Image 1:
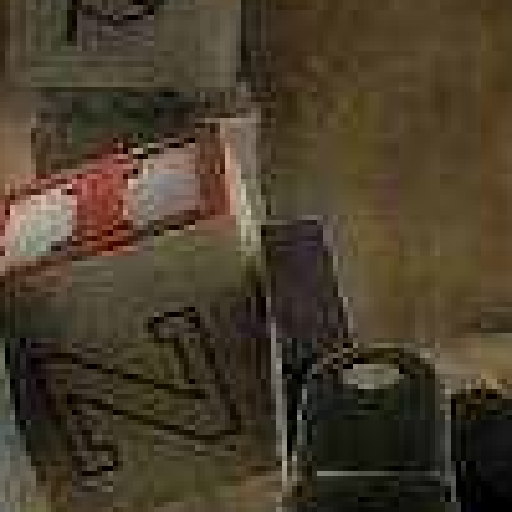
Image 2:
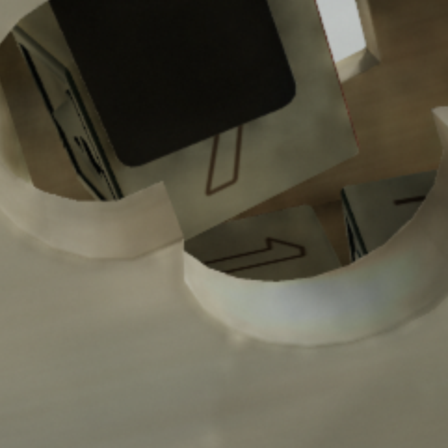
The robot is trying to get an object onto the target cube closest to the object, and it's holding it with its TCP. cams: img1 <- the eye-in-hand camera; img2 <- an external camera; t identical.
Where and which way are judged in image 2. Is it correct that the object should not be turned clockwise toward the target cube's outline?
No
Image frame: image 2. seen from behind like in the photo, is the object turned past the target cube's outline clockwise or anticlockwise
anticlockwise
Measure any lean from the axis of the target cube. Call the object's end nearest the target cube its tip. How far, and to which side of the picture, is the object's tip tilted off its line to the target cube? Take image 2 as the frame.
7° to the right
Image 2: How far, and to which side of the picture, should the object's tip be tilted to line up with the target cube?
7° to the left
